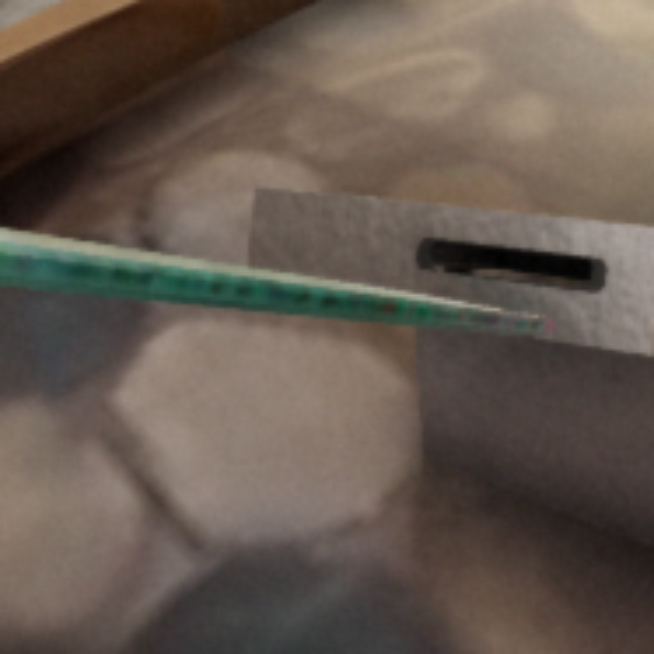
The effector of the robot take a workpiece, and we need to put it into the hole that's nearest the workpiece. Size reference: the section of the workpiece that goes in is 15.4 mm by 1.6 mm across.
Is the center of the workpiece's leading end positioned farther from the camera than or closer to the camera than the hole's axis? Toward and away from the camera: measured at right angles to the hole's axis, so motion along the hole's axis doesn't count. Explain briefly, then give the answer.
Leading end at (474, 314), hole at (506, 264)
Gap along the axis ≈ 3.0 mm
Pushed straight in, it lands at (494, 313)
Its miss has a component of 13.0 px farther from the camera
Scale that way ≈ 10.07 px/mm
Offset = 13.0 / 10.07 = 1.3 mm
Final answer: farther

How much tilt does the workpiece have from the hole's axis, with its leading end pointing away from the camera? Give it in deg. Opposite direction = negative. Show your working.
If it were straight, the workpiece would be seen about 33° from end-on
It's seen about 31° from end-on
Its rear end leans 33 - 31 = 2° closer to the camera, so its leading end points farther from the camera
Final answer: 2

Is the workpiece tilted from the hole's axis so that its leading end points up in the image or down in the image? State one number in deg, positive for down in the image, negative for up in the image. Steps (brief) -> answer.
Leading end at (474, 314)
30 mm back along its center line: (217, 278)
If it were straight, that would be at (202, 335)
The difference has a component of 56.4 px up in the image
At about 18.38 px/mm, that's 56.4 / 18.38 = 3.1 mm
Its rear end leans asin(3.1 / 30) = 6° that way, so its leading end points down in the image
Final answer: 6
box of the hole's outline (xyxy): [428, 241, 592, 287]
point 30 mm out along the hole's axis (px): (252, 261)
